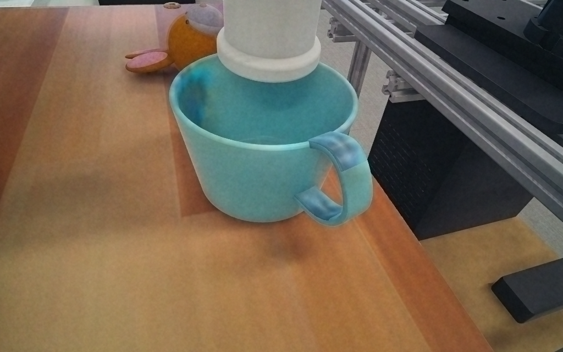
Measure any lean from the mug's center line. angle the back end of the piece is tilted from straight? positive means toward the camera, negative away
+4.7°
